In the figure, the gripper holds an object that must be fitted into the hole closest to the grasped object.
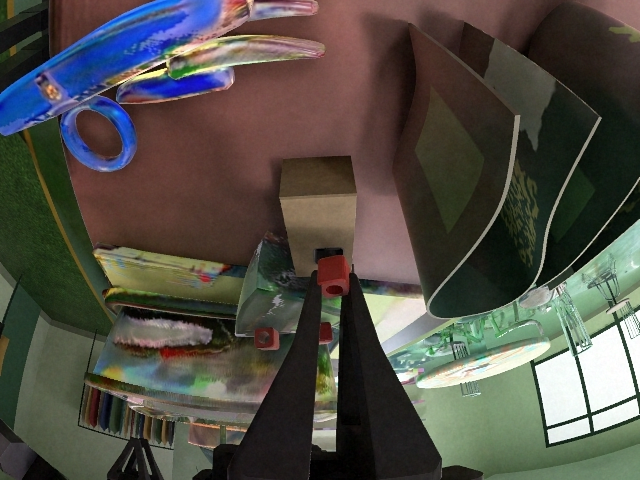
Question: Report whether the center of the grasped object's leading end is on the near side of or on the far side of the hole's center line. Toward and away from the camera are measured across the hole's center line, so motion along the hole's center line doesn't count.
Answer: Near side
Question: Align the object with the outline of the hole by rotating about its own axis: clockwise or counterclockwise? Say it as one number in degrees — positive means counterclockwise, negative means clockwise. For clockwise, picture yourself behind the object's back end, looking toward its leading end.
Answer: -16.5
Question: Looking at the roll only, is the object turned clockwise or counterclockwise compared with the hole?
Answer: Counterclockwise
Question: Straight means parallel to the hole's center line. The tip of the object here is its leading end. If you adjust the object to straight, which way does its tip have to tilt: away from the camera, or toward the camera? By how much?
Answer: Toward the camera, 5.0 degrees
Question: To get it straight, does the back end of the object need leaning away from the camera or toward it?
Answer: Away from the camera
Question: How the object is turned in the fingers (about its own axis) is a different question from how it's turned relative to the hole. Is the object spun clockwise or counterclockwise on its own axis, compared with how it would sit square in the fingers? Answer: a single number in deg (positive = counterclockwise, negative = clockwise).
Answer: 25.3
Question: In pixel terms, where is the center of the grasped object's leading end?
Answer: x=334, y=264
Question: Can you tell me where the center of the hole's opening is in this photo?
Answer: x=328, y=256
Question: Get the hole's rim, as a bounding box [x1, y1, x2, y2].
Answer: [313, 247, 343, 264]
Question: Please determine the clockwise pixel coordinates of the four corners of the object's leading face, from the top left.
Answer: x=316, y=258, x=343, y=252, x=350, y=269, x=325, y=274
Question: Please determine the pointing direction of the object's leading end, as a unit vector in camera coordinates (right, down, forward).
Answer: [0.02, -0.74, 0.67]
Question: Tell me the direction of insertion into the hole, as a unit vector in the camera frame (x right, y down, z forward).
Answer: [-0.03, -0.79, 0.61]
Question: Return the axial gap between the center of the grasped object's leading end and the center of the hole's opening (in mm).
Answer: 5 mm
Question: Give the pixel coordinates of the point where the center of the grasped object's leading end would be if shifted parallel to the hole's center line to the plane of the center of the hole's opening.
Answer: x=333, y=253
